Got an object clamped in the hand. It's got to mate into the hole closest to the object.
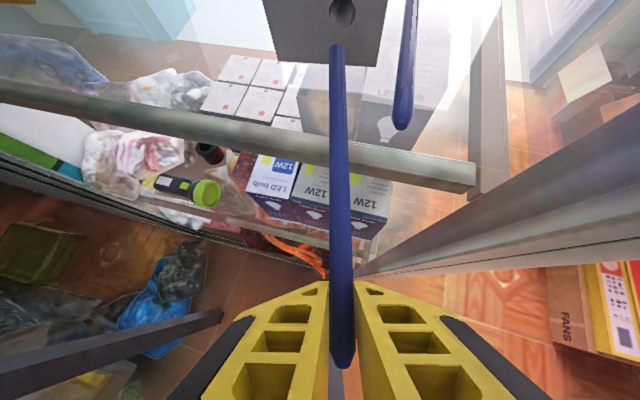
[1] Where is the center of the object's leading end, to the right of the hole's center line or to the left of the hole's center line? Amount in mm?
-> right, 1.7 mm
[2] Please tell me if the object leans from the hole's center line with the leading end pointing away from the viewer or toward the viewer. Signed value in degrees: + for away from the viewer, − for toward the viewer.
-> -9
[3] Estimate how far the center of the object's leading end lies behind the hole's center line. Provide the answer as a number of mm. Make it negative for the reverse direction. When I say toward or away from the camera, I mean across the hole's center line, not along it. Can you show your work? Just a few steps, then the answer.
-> Leading end at (336, 50), hole at (342, 13)
Gap along the axis ≈ 20.0 mm
Pushed straight in, it lands at (342, 24)
Its miss has a component of 10.8 px away from the viewer
Scale that way ≈ 2.19 px/mm
Offset = 10.8 / 2.19 = 4.9 mm
Answer: +4.9
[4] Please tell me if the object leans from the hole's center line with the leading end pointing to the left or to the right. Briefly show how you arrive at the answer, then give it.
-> Leading end at (336, 50)
50 mm back along its center line: (338, 145)
If it were straight, that would be at (317, 132)
The difference has a component of 24.4 px to the right
At about 2.28 px/mm, that's 24.4 / 2.28 = 10.7 mm
Its tail end leans asin(10.7 / 50) = 12° that way, so its leading end points to the left
Answer: left
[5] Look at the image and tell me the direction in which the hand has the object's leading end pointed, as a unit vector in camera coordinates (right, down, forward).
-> [0.00, -0.99, 0.17]
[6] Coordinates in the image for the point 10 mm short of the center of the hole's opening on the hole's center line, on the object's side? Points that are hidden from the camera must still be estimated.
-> (339, 26)
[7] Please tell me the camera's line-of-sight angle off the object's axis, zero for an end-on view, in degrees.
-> 46 degrees
